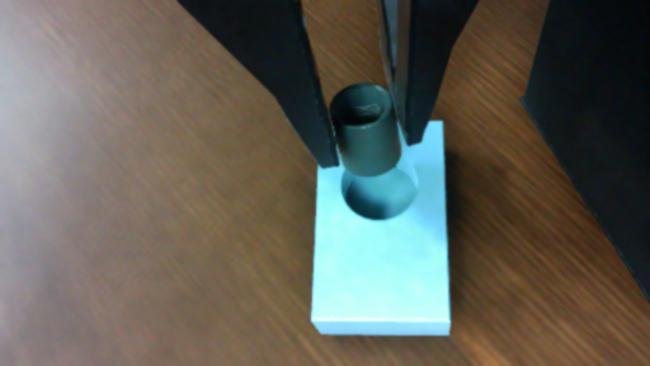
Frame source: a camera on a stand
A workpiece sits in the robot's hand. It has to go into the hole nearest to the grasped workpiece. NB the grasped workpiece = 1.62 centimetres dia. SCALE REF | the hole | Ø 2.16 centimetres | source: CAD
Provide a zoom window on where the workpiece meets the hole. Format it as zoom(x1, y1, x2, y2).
zoom(280, 40, 500, 260)
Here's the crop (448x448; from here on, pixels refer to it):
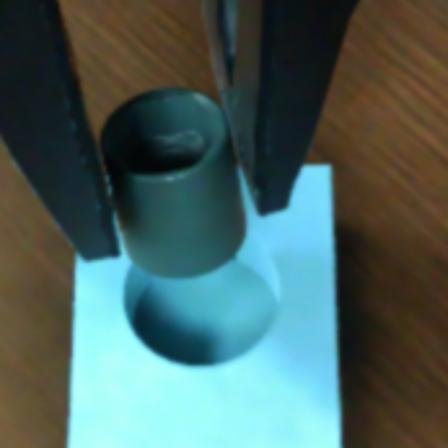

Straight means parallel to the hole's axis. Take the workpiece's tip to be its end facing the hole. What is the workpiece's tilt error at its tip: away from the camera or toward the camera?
The tip is off by 15° toward the camera.

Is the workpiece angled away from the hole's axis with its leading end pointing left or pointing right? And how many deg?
Right, 1°

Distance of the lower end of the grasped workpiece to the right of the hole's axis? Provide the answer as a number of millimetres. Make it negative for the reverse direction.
-0.7

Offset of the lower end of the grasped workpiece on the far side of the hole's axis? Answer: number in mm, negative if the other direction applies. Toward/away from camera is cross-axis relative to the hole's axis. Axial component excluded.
+2.4

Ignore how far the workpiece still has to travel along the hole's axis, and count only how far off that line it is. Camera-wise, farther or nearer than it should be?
Farther
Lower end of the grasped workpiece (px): (185, 233)
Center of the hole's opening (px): (201, 292)
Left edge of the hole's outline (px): (123, 306)
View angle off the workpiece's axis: 41°
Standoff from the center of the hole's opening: 14.1 mm
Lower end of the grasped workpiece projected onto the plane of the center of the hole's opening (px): (193, 277)
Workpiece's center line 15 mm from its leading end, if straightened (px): (175, 178)
